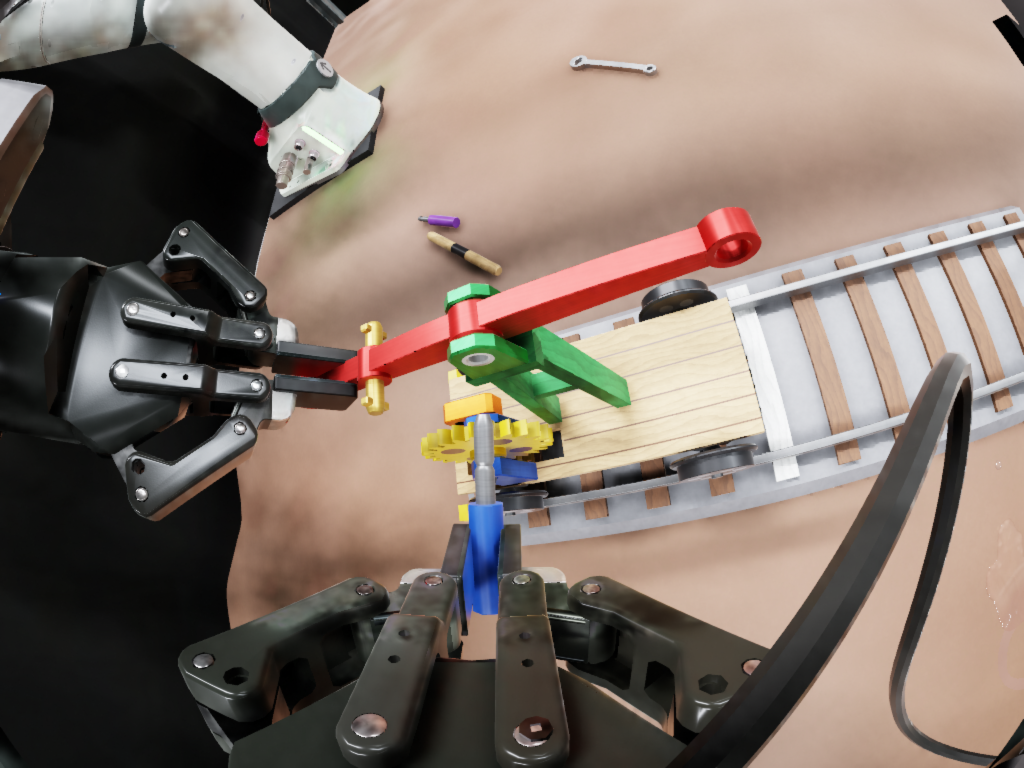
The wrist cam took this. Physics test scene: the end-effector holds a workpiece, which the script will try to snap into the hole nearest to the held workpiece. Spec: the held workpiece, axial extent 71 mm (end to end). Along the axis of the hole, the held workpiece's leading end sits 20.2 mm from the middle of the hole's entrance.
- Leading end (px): [483, 414]
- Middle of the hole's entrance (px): [478, 359]
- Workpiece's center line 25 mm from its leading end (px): [485, 485]
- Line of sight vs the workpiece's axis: 87 degrees
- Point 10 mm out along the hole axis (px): [480, 385]
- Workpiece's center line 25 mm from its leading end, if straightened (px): [490, 484]
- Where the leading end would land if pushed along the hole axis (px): [477, 361]

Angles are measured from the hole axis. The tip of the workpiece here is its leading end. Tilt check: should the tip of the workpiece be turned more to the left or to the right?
left

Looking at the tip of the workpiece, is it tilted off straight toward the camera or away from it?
Toward

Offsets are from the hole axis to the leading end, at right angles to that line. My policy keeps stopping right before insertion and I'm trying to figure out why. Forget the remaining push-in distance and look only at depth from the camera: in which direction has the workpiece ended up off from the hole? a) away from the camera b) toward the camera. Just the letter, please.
a

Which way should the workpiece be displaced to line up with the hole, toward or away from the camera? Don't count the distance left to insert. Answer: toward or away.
toward
